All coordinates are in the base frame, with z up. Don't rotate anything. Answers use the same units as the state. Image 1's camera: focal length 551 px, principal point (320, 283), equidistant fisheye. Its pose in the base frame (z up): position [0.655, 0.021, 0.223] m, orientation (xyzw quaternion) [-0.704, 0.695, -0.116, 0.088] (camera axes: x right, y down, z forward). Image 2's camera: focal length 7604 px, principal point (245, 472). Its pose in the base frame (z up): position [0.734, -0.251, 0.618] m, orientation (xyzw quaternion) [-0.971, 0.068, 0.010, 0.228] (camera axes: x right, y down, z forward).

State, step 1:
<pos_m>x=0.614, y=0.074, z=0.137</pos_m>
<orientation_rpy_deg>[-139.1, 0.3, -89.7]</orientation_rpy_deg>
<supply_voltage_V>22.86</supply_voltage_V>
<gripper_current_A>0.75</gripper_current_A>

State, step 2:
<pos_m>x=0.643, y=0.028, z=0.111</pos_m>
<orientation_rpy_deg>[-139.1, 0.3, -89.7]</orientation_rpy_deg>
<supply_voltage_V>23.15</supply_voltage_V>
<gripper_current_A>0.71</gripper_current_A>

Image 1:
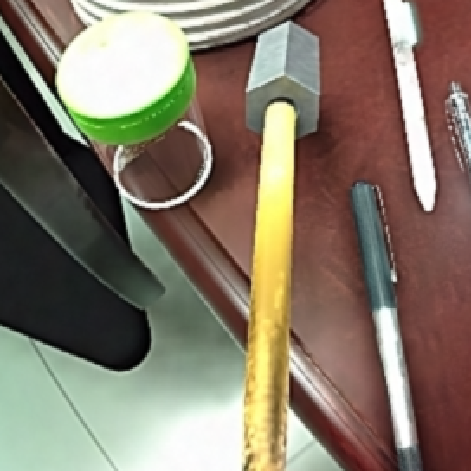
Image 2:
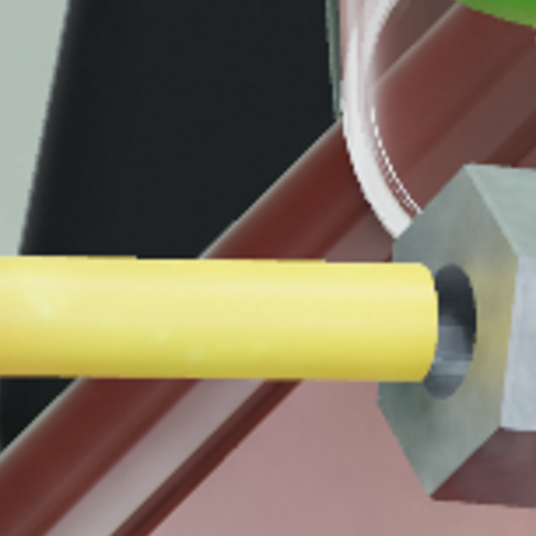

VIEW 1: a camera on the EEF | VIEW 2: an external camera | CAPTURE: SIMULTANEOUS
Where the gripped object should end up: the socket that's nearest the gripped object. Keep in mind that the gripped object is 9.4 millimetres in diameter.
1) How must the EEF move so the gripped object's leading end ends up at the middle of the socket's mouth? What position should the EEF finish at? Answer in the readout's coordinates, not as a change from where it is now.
x=0.645, y=0.028, z=0.109
